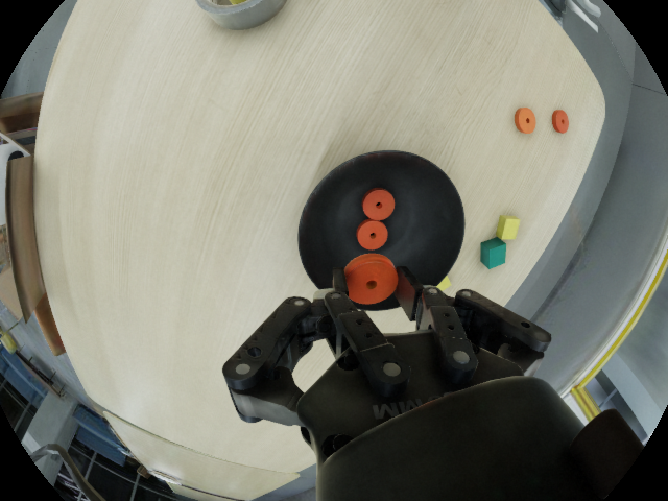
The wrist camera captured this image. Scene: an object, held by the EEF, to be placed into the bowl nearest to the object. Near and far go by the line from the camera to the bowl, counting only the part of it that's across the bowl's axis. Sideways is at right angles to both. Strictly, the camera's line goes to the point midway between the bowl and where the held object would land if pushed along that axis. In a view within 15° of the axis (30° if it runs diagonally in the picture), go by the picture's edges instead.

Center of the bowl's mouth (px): (388, 241)
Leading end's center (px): (368, 275)
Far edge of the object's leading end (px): (378, 292)
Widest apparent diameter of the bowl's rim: 169 px
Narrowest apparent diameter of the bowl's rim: 151 px
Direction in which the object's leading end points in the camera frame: [-0.06, -0.52, 0.85]
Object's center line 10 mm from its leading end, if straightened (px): (371, 283)
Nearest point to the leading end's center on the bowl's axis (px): (411, 279)
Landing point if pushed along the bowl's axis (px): (355, 236)
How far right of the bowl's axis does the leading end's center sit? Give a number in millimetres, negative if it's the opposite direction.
-25.6
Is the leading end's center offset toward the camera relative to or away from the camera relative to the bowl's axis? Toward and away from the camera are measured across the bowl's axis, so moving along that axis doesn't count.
Toward
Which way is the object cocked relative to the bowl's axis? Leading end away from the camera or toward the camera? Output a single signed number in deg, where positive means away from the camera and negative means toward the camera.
-5
